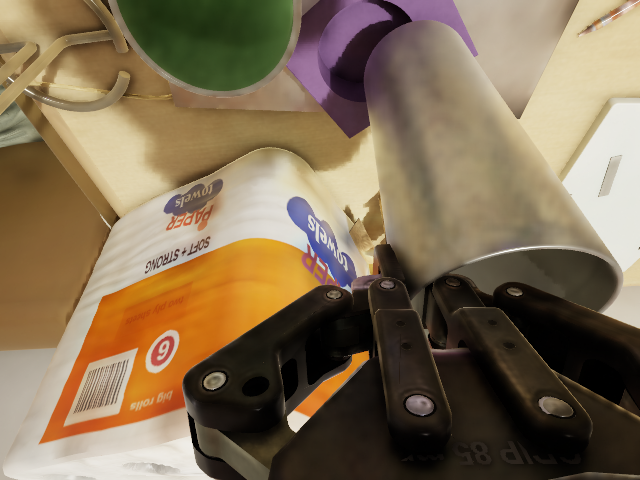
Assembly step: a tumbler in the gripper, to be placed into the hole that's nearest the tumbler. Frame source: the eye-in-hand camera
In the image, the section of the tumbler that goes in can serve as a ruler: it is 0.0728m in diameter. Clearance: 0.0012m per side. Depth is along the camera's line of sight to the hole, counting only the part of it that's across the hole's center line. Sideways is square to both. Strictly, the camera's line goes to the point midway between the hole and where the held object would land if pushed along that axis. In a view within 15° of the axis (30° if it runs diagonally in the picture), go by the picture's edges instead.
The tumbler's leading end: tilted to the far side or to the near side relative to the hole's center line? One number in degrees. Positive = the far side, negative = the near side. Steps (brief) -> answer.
Leading end at x=414, y=74
50 mm back along its center line: x=428, y=112
If it were straight, that would be at x=428, y=112
The difference has a component of 0.4 px to the near side
At about 1.36 px/mm, that's 0.4 / 1.36 = 0.3 mm
Its back end leans asin(0.3 / 50) = 0° that way
=> 0
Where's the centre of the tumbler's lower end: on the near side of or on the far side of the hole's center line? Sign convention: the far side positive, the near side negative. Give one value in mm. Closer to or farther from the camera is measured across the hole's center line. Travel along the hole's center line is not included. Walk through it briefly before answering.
Leading end at x=414, y=74, hole at x=367, y=55
Gap along the axis ≈ 25.0 mm
Pushed straight in, it lands at x=408, y=57
Its miss has a component of 17.7 px to the far side
Scale that way ≈ 1.29 px/mm
Offset = 17.7 / 1.29 = 13.7 mm
=> 13.7
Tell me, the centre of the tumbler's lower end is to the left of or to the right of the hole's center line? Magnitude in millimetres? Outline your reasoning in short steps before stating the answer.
Leading end at x=414, y=74, hole at x=367, y=55
Gap along the axis ≈ 25.0 mm
Pushed straight in, it lands at x=408, y=57
Its miss has a component of 38.9 px right
Scale that way ≈ 1.4 px/mm
Offset = 38.9 / 1.4 = 27.8 mm
=> 27.8 mm right
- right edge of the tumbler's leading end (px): x=466, y=53
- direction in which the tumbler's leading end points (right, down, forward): [-0.02, -0.76, 0.65]
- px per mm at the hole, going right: 1.4
